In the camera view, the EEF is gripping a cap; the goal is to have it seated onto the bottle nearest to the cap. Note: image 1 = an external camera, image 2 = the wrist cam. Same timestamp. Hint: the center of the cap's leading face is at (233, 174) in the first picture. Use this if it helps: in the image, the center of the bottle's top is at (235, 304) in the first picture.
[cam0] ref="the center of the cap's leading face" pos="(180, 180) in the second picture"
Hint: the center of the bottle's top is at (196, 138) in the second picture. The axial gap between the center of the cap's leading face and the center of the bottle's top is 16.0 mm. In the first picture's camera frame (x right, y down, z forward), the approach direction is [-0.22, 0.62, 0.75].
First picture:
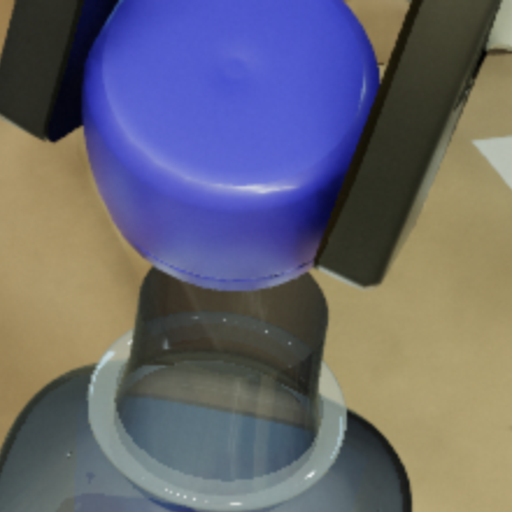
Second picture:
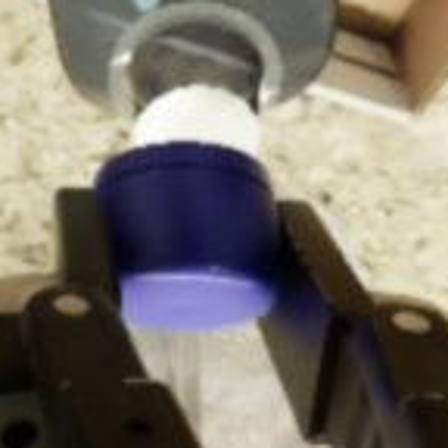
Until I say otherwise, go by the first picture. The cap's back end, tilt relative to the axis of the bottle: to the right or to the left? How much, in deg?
left, 3.1 degrees

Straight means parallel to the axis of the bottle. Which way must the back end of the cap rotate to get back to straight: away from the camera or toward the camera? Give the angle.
Away from the camera, 23.3°

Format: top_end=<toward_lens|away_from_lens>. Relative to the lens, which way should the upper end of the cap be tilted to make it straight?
top_end=away_from_lens

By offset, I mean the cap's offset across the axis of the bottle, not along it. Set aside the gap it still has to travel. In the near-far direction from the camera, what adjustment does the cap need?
Move it nearer the camera.

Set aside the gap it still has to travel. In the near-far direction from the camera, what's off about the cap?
It's too far from the camera.

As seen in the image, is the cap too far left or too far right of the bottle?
Too far left
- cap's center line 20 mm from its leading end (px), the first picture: (234, 78)
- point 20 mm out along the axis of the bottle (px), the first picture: (256, 175)
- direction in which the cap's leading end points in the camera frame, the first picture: [-0.15, 0.28, 0.95]
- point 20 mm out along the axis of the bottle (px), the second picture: (199, 213)
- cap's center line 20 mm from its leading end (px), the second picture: (182, 295)
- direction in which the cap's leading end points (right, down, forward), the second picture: [0.05, -0.89, 0.44]
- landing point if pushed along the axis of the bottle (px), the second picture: (179, 121)
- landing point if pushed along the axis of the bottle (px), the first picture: (218, 276)

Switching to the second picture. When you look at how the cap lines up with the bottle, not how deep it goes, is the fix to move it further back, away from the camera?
Yes

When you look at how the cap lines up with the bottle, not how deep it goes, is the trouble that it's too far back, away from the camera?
No
